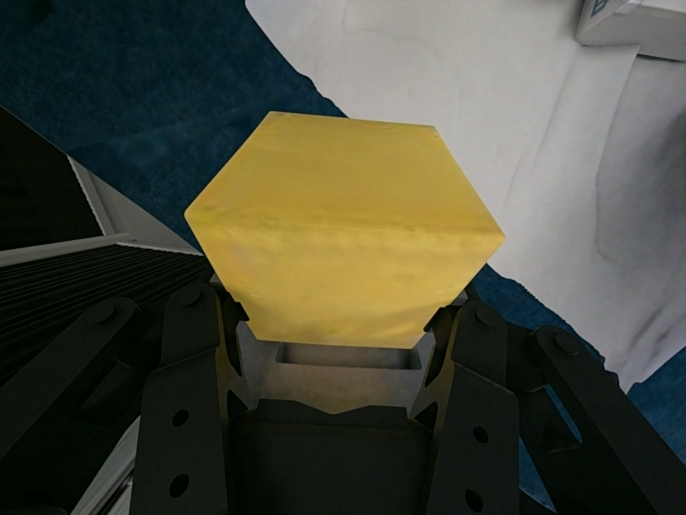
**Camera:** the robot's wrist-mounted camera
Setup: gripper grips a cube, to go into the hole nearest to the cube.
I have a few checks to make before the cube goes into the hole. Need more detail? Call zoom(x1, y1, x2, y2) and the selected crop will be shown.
zoom(120, 20, 540, 440)
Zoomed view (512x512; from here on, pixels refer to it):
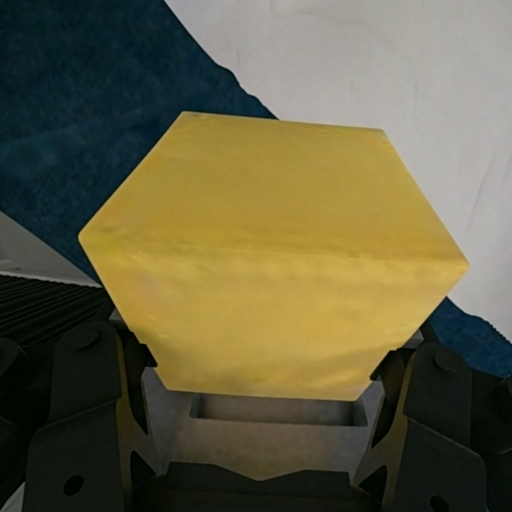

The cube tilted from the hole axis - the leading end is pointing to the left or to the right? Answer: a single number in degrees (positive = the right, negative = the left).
-1

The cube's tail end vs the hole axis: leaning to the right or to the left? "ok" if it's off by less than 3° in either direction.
ok

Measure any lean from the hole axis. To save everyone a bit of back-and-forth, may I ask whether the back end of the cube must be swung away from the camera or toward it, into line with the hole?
Away

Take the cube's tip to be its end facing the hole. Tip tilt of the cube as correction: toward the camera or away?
As correction, the tip should be tilted 8° toward the camera.

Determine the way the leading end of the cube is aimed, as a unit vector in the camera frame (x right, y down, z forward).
[-0.07, 0.66, 0.75]

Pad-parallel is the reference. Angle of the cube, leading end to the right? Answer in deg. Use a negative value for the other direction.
-1

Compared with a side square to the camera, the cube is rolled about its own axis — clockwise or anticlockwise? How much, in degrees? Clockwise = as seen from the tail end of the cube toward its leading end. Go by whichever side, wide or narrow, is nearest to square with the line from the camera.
anticlockwise, 1°

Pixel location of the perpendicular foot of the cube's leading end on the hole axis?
[285, 314]

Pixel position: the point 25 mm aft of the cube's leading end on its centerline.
[270, 282]

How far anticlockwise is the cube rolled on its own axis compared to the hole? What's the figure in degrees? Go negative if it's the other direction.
0

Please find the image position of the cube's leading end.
[266, 319]

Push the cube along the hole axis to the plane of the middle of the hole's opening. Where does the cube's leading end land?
[263, 354]

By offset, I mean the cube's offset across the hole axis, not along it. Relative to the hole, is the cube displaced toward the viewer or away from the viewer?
Toward the viewer
